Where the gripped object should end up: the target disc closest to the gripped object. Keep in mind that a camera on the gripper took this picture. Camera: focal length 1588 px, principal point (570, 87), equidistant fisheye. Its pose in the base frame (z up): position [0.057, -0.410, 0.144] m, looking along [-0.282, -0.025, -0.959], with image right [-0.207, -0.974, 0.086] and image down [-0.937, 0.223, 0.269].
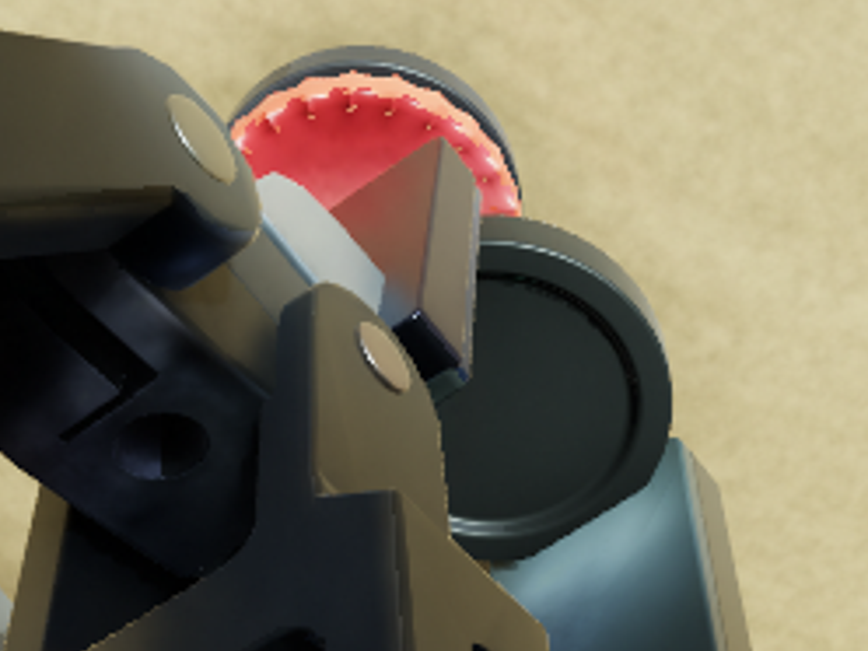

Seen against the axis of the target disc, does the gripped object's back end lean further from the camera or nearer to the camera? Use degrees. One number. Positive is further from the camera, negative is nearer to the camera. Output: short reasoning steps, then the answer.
Leading end at (491, 376)
10 mm back along its center line: (488, 430)
If it were straight, that would be at (496, 428)
The difference has a component of 1.8 px further from the camera
At about 10.35 px/mm, that's 1.8 / 10.35 = 0.2 mm
Its back end leans asin(0.2 / 10) = 1° that way, so its leading end points nearer to the camera
Final answer: 1

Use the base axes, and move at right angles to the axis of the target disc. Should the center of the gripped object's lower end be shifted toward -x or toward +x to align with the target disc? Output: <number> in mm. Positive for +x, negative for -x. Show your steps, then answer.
Move to the right ≈ -12.5 mm, along [-0.24, -0.97, 0.00]
Move further from the camera ≈ -8.1 mm, along [-0.97, 0.24, 0.00]
x: -12.5 × -0.24 + -8.1 × -0.97 = 10.9 mm
Final answer: 10.9

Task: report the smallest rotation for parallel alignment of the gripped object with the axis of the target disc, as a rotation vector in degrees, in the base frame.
[4, 0, 0]

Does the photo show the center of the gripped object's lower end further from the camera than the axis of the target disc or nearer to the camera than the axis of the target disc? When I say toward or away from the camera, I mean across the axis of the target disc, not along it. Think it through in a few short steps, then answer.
Leading end at (491, 376), target disc at (355, 251)
Gap along the axis ≈ 10.3 mm
Pushed straight on, it lands at (486, 330)
Its miss has a component of 78.1 px further from the camera
Scale that way ≈ 9.63 px/mm
Offset = 78.1 / 9.63 = 8.1 mm
Final answer: Further

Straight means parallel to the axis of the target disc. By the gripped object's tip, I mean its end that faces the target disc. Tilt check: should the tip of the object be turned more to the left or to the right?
left

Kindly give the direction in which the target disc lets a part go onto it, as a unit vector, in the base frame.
[0.00, 0.00, -1.00]

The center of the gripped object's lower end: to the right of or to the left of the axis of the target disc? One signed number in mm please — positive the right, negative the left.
12.5

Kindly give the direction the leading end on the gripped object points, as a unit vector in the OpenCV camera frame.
[-0.02, -0.28, 0.96]

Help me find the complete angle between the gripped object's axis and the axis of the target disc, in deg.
4°

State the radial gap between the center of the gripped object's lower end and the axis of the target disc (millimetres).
14.9 mm
